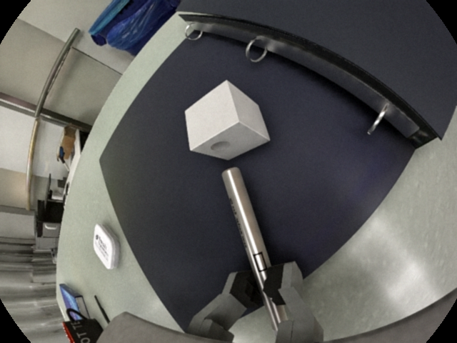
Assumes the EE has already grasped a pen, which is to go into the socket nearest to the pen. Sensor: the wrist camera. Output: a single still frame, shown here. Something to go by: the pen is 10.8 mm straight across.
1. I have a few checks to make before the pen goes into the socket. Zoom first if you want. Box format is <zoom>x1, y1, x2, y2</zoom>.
<zoom>170, 120, 300, 250</zoom>
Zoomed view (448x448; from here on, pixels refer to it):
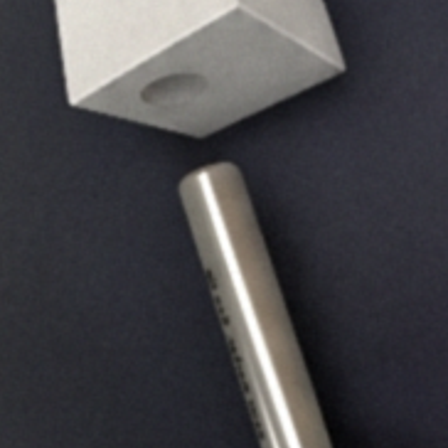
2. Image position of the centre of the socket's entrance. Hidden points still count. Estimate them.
(175, 89)
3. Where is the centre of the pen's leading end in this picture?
(207, 174)
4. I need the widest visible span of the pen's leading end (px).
64 px
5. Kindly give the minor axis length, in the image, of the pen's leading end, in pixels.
18 px
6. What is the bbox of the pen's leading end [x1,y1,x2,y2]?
[176, 160, 237, 186]
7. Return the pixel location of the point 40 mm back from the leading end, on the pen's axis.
(282, 403)
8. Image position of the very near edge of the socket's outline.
(171, 74)
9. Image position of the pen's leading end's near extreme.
(205, 164)
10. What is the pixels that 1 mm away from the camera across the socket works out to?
2.3
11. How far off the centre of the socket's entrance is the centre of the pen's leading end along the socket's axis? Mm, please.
17 mm
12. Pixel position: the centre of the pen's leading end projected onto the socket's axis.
(194, 179)
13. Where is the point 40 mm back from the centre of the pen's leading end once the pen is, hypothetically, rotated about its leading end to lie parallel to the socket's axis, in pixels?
(260, 409)
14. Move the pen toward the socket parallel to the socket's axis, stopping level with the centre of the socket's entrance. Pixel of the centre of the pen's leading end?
(186, 83)
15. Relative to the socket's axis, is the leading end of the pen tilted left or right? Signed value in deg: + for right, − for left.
-5
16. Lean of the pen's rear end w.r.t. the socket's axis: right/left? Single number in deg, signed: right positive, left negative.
5
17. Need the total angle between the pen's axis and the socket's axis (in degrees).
5°
